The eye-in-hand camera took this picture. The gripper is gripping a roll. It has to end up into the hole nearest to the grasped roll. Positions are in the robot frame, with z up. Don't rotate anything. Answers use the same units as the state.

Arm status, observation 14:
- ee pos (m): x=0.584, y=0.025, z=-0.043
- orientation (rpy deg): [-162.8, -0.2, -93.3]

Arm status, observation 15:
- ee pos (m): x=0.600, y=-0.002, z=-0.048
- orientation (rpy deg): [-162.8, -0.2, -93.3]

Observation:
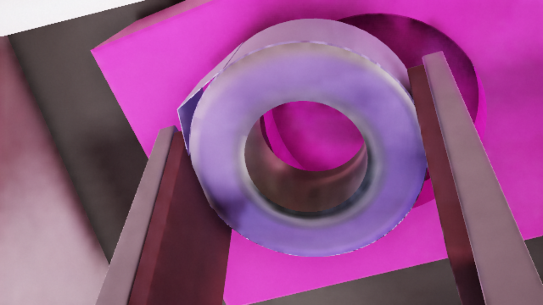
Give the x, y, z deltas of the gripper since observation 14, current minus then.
x=0.016, y=-0.027, z=-0.005
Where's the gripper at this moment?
x=0.600, y=-0.002, z=-0.048
